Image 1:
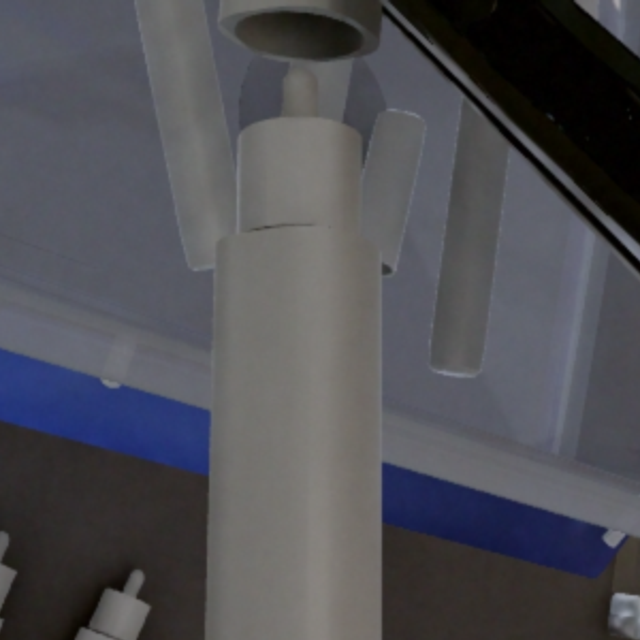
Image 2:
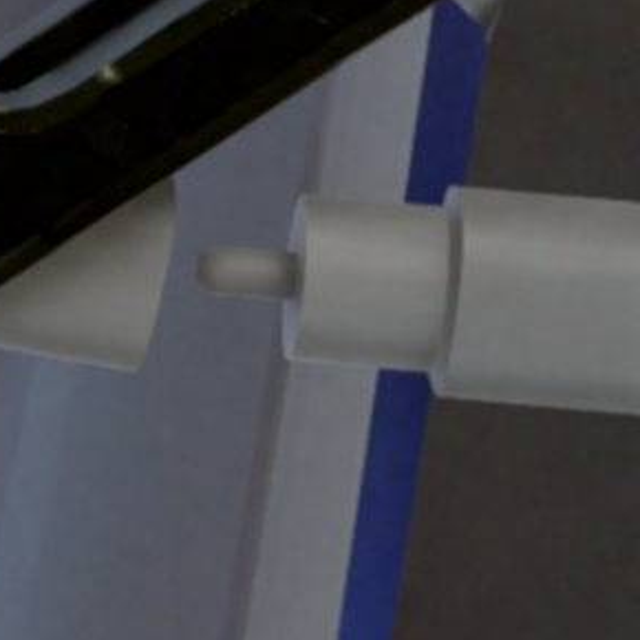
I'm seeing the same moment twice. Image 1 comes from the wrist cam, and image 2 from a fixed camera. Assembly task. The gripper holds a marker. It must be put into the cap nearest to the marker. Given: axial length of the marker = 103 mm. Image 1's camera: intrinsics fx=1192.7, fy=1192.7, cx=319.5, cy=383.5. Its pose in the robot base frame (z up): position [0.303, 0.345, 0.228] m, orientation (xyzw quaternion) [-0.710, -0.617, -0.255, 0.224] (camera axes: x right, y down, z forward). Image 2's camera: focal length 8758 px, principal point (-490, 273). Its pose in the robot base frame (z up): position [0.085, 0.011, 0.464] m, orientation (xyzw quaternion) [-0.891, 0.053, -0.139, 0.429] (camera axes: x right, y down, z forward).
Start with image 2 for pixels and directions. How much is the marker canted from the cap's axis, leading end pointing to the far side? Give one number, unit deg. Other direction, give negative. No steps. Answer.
5
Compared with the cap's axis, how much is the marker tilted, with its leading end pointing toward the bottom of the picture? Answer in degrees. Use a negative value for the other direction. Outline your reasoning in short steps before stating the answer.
Leading end at (194, 268)
20 mm back along its center line: (513, 296)
If it were straight, that would be at (505, 324)
The difference has a component of 28.4 px toward the top of the picture
At about 16.03 px/mm, that's 28.4 / 16.03 = 1.8 mm
Its tail end leans asin(1.8 / 20) = 5° that way, so its leading end points toward the bottom of the picture
Answer: 5
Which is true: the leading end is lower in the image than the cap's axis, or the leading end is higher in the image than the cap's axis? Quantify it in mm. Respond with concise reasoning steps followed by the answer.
Leading end at (194, 268), cap at (148, 266)
Gap along the axis ≈ 2.9 mm
Pushed straight in, it lands at (149, 260)
Its miss has a component of 6.6 px toward the top of the picture
Scale that way ≈ 16.08 px/mm
Offset = 6.6 / 16.08 = 0.4 mm
Answer: higher, 0.4 mm
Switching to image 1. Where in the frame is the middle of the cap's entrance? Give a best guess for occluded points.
(299, 36)
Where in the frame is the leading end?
(300, 69)
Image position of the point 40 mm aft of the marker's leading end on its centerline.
(294, 548)
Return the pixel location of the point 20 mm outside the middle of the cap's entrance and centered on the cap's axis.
(280, 270)
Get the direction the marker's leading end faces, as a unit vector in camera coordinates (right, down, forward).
[0.01, -0.99, 0.16]
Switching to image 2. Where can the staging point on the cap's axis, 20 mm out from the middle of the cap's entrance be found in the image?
(458, 322)
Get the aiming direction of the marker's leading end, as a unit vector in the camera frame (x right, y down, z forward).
[-1.00, -0.09, -0.03]
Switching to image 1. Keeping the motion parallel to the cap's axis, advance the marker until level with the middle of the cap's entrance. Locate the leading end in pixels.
(303, 35)
